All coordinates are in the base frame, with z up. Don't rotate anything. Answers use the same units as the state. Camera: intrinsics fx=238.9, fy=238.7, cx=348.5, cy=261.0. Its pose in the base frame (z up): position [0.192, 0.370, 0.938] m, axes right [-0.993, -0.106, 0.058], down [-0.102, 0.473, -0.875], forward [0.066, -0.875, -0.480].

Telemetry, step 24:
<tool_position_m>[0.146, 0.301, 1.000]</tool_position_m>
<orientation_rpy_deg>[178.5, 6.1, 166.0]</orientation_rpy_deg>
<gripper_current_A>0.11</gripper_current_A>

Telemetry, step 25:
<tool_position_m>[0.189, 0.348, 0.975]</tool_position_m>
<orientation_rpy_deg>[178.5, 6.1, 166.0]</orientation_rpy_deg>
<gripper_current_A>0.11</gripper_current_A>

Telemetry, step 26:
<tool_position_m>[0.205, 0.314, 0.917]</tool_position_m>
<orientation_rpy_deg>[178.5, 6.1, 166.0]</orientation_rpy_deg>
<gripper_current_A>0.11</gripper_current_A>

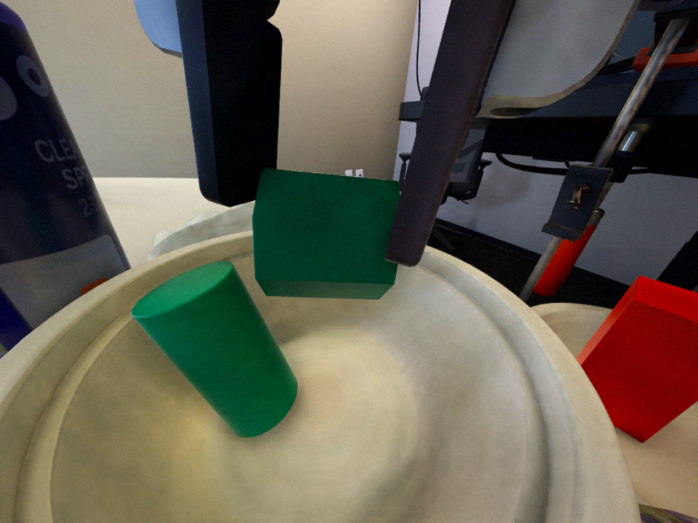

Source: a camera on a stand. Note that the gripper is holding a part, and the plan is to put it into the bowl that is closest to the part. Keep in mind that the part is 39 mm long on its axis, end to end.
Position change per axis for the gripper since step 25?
[0.016, -0.034, -0.058]
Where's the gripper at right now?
[0.205, 0.314, 0.917]
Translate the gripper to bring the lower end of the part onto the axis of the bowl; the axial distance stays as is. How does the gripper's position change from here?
[0.001, 0.007, 0.000]
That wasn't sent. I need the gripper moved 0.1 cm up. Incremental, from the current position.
[0.000, 0.000, 0.001]
